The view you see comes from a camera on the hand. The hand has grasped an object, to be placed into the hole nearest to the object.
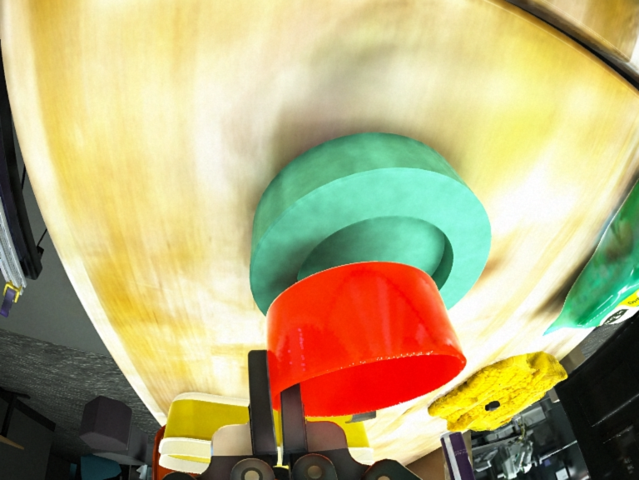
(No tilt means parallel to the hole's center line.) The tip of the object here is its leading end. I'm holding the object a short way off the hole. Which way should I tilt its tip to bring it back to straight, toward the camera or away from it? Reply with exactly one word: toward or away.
away

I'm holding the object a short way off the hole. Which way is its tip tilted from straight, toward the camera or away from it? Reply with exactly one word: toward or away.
toward

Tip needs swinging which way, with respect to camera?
Away from the camera.

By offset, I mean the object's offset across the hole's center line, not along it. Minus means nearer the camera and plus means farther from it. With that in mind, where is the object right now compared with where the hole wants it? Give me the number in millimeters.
-11 mm

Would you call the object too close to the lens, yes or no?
Yes

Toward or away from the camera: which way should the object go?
Away from the camera

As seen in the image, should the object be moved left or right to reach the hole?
Right
